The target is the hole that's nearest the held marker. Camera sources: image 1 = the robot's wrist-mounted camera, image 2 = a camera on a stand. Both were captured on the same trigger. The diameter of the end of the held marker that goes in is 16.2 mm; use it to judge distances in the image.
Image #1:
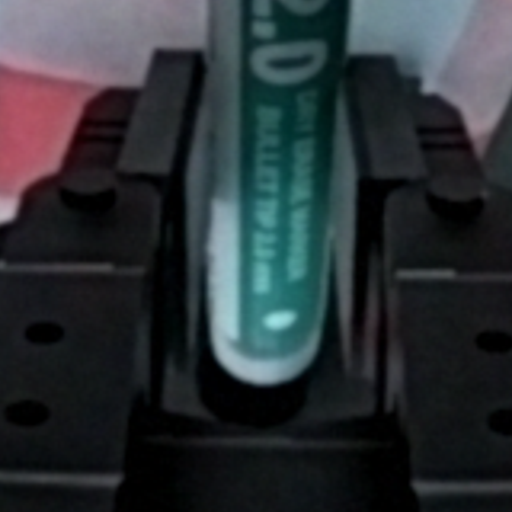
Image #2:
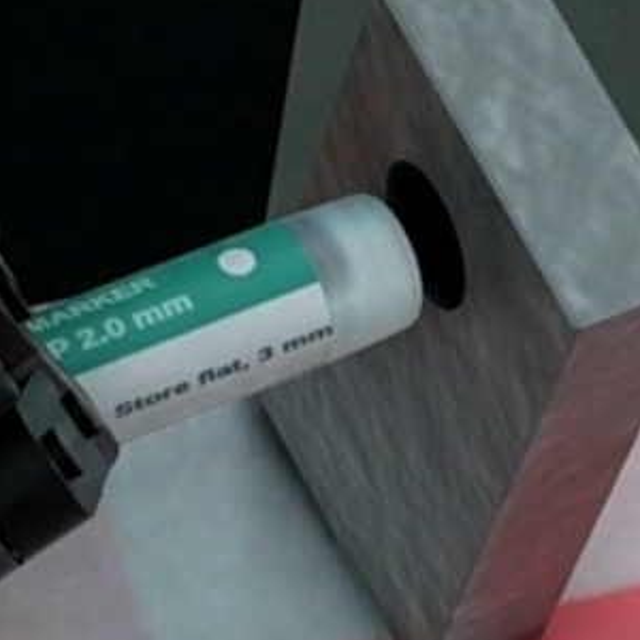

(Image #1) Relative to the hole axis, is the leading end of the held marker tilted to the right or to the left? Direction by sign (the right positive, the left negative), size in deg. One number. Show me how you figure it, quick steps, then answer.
Leading end at (265, 343)
50 mm back along its center line: (272, 124)
If it were straight, that would be at (273, 126)
The difference has a component of 0.7 px to the left
At about 8.37 px/mm, that's 0.7 / 8.37 = 0.1 mm
Its rear end leans asin(0.1 / 50) = 0° that way
So: 0

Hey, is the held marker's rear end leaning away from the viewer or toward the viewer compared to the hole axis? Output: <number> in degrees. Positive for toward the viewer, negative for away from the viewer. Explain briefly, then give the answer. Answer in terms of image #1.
If it were straight, the held marker would be seen about 31° from end-on
It's seen about 32° from end-on
Its rear end leans 32 - 31 = 1° away from the viewer, so its leading end points toward the viewer
So: -1

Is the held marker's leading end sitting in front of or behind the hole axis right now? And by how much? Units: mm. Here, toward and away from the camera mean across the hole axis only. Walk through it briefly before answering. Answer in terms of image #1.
Image #1: leading end at (265, 343), hole at (252, 377)
Image #2: leading end at (392, 256), hole at (425, 235)
Let g be the gap along the axis, d the offset away from image #1's camera, and s the offset to the right in image #1
s ≈ 1.7 mm
In image #1 it looks 5.2 mm out along the axis: 0.5 g + 0.87 d - 0.01 s = 5.2
In image #2 it looks 4.1 mm out along the axis: 0.93 g + 0.32 d + 0.19 s = 4.1
Solving: g = 2.5 mm, d = 4.6 mm
So: 4.6 mm behind

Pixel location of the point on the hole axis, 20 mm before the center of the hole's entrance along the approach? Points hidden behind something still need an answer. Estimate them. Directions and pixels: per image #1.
(254, 305)

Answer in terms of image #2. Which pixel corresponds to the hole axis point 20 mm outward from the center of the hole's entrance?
(261, 298)

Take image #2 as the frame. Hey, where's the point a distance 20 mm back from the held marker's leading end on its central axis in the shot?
(229, 320)

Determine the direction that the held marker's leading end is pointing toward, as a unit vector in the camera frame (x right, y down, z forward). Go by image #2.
[0.87, -0.34, 0.36]

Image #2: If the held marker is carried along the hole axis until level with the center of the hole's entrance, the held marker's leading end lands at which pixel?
(412, 249)

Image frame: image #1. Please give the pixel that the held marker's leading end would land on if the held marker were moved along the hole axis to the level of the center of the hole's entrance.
(264, 351)

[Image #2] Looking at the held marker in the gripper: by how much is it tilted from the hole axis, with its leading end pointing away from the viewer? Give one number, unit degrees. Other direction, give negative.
0
